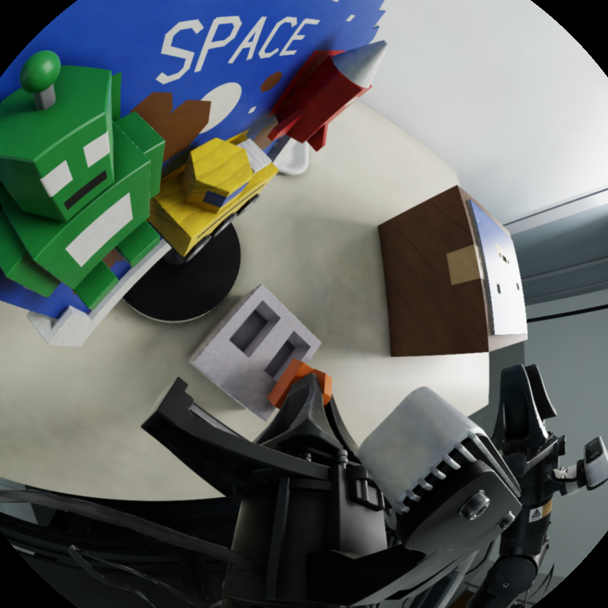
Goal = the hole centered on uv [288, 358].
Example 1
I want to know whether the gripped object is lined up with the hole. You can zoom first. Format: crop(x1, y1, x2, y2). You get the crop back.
crop(210, 280, 410, 480)
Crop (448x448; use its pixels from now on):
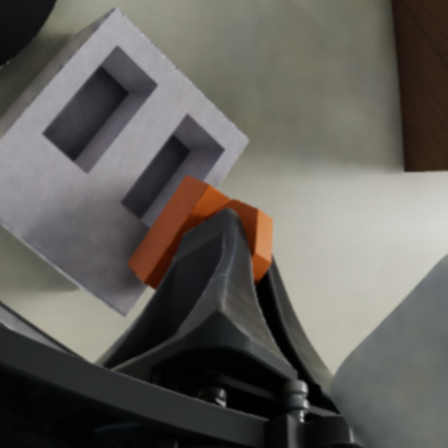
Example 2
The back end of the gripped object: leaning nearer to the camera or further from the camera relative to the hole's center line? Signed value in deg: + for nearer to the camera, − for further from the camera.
5
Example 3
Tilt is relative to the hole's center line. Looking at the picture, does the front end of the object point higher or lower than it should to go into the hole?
higher
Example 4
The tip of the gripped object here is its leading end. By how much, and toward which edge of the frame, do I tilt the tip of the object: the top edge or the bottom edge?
9° toward the bottom edge
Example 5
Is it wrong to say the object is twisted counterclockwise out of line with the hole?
No
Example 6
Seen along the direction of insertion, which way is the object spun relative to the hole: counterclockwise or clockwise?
It's spun counterclockwise.
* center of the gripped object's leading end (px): (175, 231)
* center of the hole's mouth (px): (175, 175)
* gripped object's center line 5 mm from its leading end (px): (179, 234)
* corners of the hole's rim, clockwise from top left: (187, 113), (225, 149), (162, 238), (119, 202)
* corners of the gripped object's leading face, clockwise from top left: (186, 174), (222, 198), (164, 286), (126, 263)
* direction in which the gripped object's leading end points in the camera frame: [-0.40, 0.03, 0.92]
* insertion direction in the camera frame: [-0.50, 0.16, 0.85]
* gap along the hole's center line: 7 mm
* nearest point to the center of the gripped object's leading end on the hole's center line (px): (182, 175)
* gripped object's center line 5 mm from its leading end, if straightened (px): (181, 232)
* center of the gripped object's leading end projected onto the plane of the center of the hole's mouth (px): (167, 229)
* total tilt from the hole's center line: 10°
